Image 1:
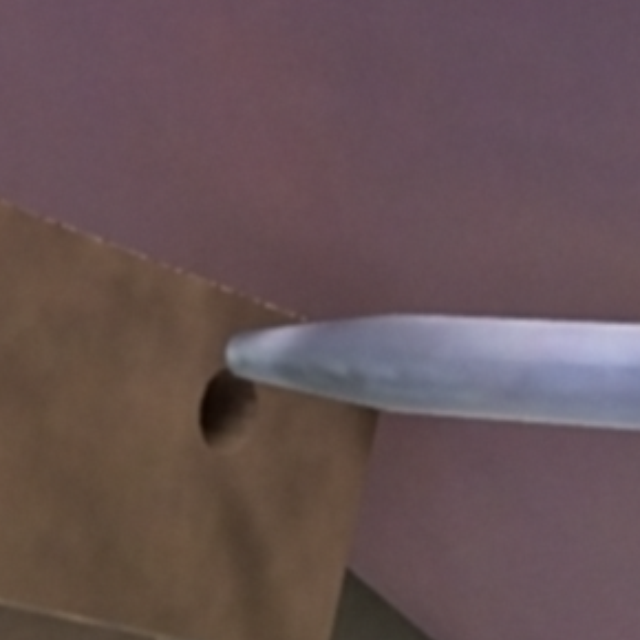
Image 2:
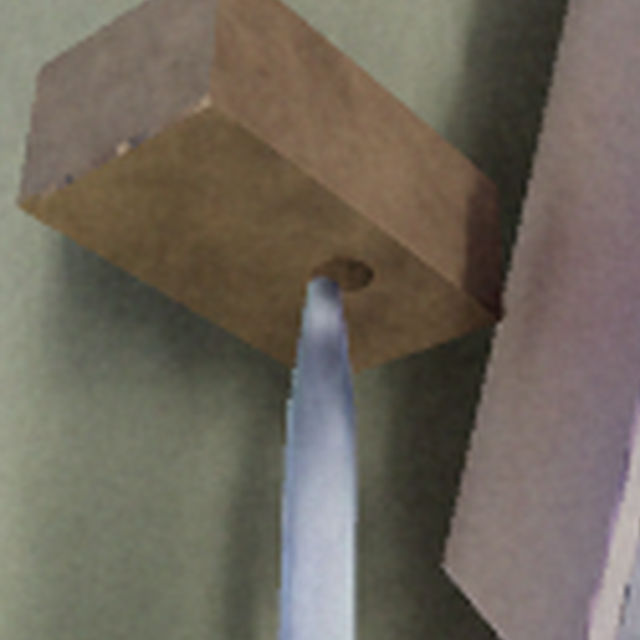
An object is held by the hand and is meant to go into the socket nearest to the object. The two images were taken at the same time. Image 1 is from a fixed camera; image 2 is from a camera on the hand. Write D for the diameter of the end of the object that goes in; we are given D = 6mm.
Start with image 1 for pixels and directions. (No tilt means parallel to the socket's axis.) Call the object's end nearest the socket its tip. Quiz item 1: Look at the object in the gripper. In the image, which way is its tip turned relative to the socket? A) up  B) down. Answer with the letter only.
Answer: B
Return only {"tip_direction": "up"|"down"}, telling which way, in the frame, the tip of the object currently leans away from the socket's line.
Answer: {"tip_direction": "down"}
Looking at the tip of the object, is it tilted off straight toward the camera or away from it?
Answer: Away
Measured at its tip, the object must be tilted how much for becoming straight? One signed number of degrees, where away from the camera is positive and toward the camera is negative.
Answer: -4°
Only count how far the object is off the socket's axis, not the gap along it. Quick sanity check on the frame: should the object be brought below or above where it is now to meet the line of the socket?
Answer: Below
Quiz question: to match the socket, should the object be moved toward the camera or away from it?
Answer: Away from it
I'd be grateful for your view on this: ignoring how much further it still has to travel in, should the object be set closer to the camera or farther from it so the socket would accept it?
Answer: farther
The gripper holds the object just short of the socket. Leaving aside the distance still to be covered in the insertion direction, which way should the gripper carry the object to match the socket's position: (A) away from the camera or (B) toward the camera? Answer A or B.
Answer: A
